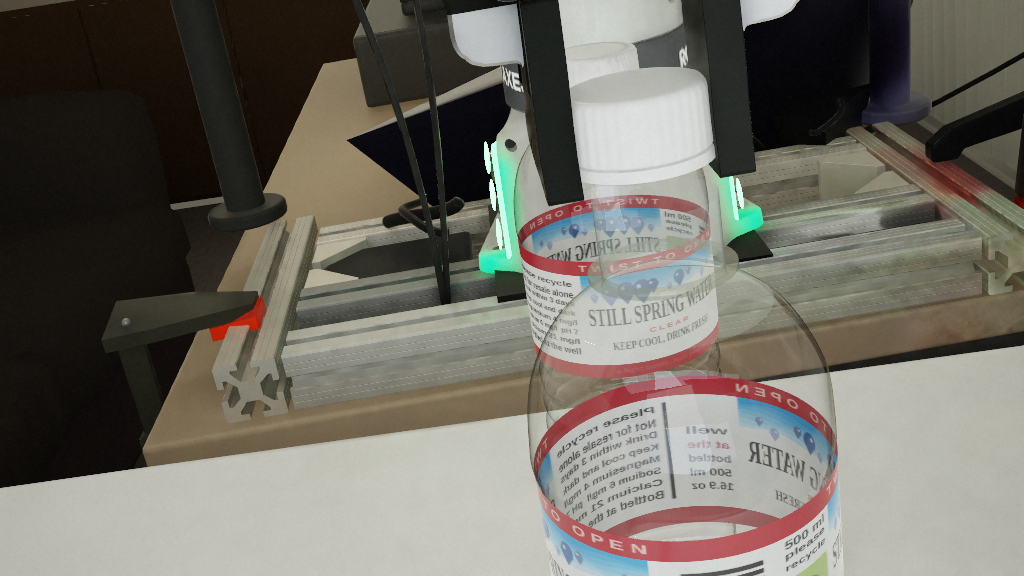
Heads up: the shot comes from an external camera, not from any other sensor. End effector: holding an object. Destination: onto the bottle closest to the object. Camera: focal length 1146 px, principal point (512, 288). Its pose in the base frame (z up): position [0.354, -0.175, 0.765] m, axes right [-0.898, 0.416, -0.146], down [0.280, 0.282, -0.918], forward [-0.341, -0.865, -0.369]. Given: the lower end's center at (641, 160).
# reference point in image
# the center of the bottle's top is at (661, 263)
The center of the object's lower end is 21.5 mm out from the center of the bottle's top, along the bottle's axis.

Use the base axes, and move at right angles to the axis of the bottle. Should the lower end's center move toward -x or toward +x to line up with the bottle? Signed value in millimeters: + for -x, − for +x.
2
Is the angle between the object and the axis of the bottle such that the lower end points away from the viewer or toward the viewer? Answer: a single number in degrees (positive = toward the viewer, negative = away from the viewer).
0
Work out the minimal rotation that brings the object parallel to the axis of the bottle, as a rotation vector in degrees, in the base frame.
[0, -1, 0]
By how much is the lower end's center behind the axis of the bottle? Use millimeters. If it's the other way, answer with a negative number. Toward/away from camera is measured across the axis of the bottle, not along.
-1
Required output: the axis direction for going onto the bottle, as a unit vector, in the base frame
[0.00, 0.00, -1.00]
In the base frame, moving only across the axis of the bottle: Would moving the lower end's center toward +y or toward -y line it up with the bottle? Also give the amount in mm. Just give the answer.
0 mm
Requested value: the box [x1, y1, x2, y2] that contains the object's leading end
[567, 138, 716, 184]
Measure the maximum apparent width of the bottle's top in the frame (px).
152 px
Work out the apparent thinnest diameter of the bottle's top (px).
55 px
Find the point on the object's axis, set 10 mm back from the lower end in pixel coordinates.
(635, 109)
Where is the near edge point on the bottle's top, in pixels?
(665, 292)
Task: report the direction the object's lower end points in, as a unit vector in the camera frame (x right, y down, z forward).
[0.15, 0.91, 0.37]
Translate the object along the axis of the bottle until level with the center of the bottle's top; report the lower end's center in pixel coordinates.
(652, 265)
